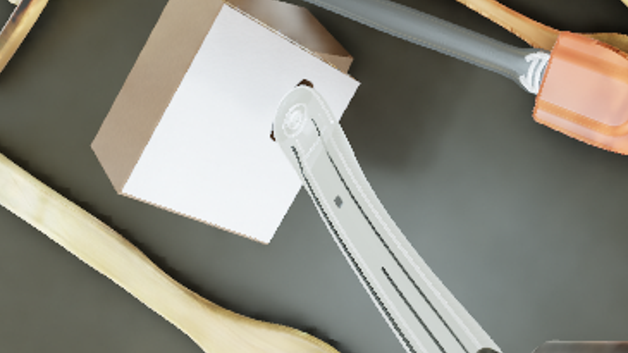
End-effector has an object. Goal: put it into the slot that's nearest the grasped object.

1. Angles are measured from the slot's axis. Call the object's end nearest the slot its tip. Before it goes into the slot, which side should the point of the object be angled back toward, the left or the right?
It should be angled back toward the left.

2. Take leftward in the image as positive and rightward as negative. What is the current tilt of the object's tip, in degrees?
-5.2°

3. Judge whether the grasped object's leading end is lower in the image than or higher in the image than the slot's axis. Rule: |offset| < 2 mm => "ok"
Higher

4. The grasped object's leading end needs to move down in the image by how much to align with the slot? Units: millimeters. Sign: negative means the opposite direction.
6.2

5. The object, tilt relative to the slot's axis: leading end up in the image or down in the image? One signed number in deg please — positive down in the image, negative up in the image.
-10.3

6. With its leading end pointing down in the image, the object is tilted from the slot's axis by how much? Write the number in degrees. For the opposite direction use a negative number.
-10.3
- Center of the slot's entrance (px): (291, 111)
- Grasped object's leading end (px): (286, 100)
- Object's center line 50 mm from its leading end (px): (337, 179)
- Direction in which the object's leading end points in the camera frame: [-0.48, -0.59, 0.65]
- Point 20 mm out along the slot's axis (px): (314, 129)
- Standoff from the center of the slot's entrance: 4.2 mm
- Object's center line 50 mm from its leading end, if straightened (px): (349, 149)
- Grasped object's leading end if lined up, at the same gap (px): (296, 114)
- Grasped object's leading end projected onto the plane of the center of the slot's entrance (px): (281, 96)
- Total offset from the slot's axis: 6.9 mm
